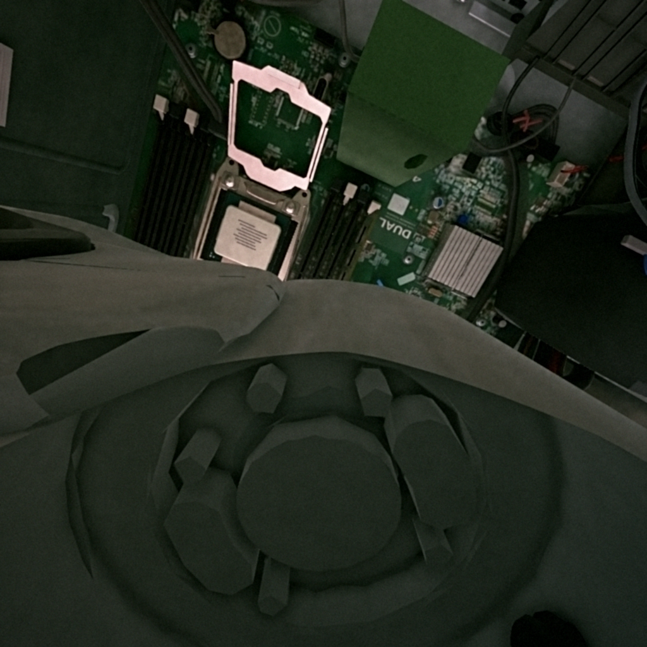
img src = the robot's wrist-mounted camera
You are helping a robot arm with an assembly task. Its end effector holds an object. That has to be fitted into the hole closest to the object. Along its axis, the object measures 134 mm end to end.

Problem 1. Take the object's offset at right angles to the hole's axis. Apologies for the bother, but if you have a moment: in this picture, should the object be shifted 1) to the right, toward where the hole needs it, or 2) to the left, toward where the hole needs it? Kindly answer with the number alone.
1
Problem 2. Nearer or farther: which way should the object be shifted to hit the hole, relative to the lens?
Nearer
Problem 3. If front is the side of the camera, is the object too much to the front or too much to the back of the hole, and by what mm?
Too much to the back, 4 mm.
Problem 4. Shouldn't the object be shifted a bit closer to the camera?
Yes
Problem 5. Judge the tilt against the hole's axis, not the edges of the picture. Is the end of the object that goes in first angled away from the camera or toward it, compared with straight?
away
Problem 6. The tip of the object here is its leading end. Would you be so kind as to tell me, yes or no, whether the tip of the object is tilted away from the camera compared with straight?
Yes
